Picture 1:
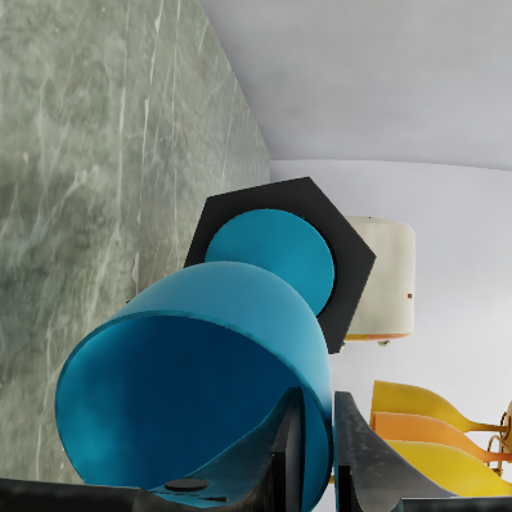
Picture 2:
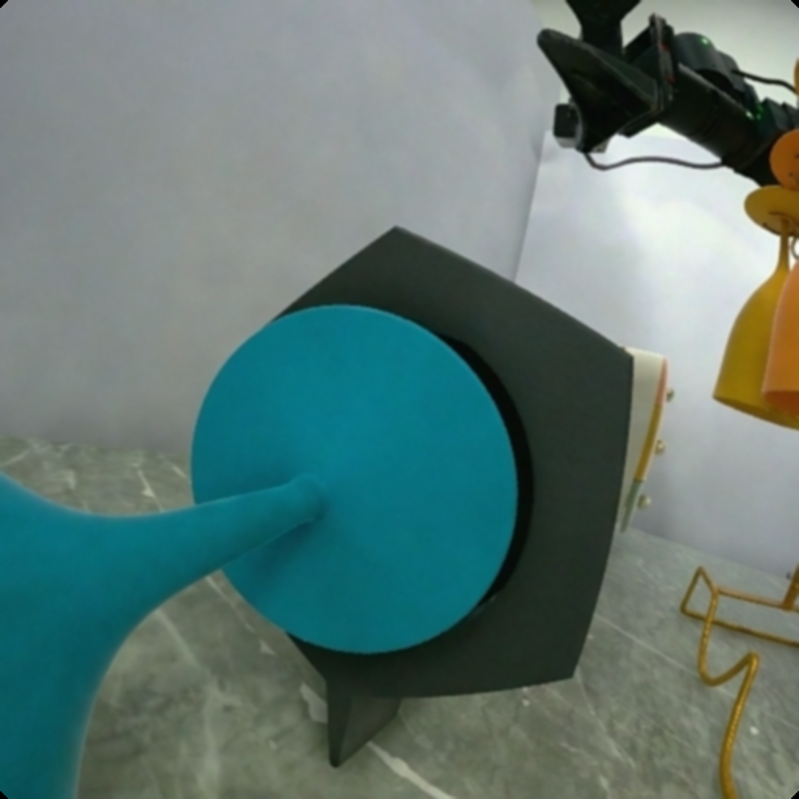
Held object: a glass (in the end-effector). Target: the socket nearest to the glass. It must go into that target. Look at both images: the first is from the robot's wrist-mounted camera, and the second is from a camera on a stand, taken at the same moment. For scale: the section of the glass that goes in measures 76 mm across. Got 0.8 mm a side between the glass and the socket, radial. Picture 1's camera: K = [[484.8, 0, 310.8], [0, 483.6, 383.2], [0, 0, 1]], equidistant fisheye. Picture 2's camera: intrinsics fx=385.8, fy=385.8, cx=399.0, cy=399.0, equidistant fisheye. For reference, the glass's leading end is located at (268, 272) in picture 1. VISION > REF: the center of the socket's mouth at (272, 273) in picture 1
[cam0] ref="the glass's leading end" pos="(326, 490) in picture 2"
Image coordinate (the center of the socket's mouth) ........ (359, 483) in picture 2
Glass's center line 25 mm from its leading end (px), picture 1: (261, 286)
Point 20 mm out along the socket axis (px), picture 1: (267, 274)
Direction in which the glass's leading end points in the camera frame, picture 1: [0.07, -0.50, 0.86]
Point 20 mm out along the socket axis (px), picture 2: (296, 490)
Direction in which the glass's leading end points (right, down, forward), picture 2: [0.27, 0.03, 0.96]
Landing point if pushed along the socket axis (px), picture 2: (356, 486)
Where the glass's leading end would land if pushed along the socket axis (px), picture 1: (270, 272)
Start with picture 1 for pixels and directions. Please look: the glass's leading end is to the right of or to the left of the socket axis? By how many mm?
1.1 mm left
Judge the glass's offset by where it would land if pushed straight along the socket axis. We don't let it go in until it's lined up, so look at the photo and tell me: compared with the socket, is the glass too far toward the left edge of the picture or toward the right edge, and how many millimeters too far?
Toward the left edge, 1.1 mm
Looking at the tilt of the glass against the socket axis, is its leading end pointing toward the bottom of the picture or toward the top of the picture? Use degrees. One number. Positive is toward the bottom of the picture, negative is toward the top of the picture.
-16
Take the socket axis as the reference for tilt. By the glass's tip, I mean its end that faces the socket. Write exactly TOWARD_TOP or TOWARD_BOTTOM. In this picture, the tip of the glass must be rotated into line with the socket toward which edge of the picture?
TOWARD_BOTTOM
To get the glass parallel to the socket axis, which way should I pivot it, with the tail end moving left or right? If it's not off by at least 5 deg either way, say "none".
none
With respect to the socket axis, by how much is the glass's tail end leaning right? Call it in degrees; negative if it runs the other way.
0
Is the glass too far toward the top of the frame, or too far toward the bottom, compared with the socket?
Too far toward the top
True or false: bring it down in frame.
True
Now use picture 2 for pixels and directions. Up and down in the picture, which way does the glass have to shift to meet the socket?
Up
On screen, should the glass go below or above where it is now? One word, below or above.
above
